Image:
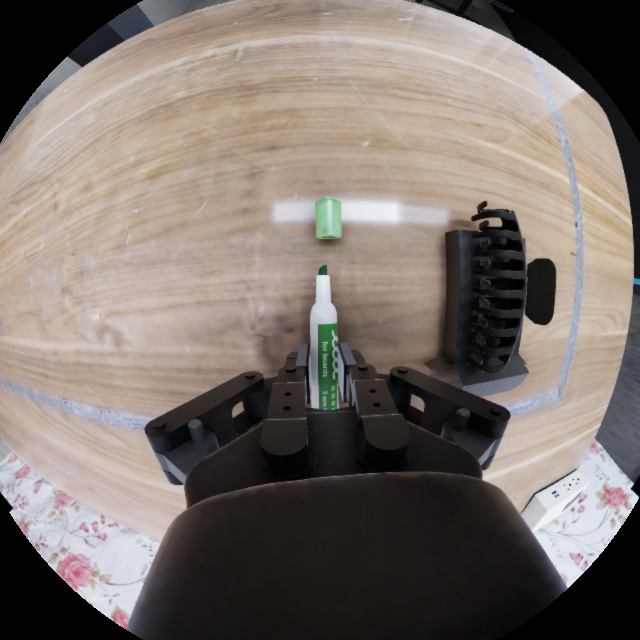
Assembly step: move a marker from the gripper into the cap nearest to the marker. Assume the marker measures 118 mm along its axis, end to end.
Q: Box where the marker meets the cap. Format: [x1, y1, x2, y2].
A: [280, 220, 410, 350]
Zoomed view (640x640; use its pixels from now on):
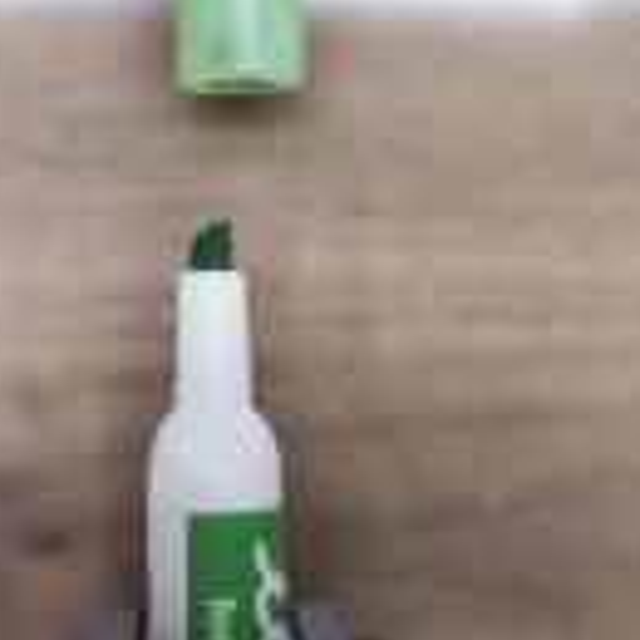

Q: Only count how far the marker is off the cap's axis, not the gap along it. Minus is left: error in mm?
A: -3 mm

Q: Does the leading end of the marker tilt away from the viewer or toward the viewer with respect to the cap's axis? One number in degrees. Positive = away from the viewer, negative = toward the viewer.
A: +5

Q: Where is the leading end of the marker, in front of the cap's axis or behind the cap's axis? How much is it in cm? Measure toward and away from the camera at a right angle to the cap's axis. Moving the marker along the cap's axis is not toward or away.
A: Hard to tell from this view: probably between 1.5 cm in front and 0.6 cm behind. A closer look or another angle would help.
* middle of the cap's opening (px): (241, 85)
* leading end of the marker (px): (217, 219)
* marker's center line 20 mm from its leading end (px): (220, 382)
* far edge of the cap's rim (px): (240, 90)
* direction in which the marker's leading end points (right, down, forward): [-0.02, -1.00, -0.10]
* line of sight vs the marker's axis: 83°
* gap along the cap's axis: 1.7 cm
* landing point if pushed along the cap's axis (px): (213, 78)
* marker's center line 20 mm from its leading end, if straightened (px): (220, 381)
